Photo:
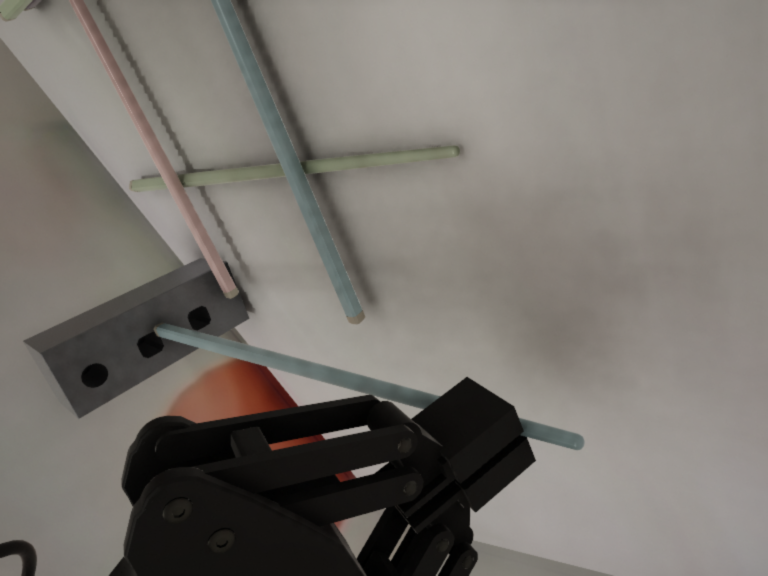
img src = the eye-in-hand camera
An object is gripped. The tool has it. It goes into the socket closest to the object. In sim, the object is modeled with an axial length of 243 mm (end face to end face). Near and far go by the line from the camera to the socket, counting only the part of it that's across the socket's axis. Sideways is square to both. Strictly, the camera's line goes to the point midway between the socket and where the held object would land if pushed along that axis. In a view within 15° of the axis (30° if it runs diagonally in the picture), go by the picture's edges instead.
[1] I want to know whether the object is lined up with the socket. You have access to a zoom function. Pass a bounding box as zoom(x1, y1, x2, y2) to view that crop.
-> zoom(100, 280, 200, 380)
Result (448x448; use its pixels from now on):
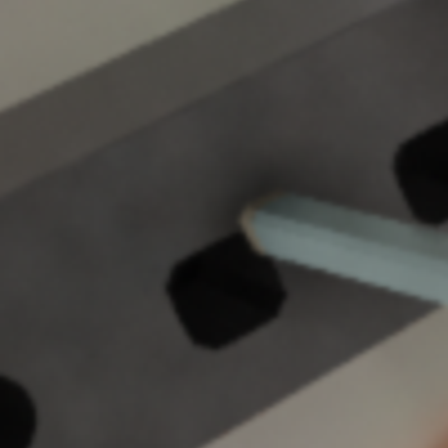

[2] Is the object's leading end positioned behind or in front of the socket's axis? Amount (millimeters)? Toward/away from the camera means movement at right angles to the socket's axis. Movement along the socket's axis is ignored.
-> 0.5 mm behind

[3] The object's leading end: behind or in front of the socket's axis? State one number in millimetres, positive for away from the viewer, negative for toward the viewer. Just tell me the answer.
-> 0.5

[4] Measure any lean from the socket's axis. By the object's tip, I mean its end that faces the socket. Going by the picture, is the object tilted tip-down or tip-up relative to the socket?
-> tip-down

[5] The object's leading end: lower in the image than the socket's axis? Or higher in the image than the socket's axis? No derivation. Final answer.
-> Higher

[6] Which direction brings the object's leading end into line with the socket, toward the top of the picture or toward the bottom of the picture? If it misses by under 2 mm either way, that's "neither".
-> Down

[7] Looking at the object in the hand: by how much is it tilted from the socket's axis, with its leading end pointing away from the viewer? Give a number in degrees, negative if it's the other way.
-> 4

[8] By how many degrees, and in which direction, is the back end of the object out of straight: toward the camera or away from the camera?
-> 4°, toward the camera
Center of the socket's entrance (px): (227, 291)
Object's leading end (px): (270, 221)
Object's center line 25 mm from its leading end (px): (351, 243)
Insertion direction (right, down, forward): [-0.72, -0.10, 0.69]
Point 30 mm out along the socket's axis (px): (334, 337)
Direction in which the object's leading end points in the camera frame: [-0.69, -0.04, 0.72]
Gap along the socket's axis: 1.0 mm
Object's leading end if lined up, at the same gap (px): (230, 292)
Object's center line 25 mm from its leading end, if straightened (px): (360, 254)
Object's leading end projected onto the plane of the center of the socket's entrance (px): (267, 220)
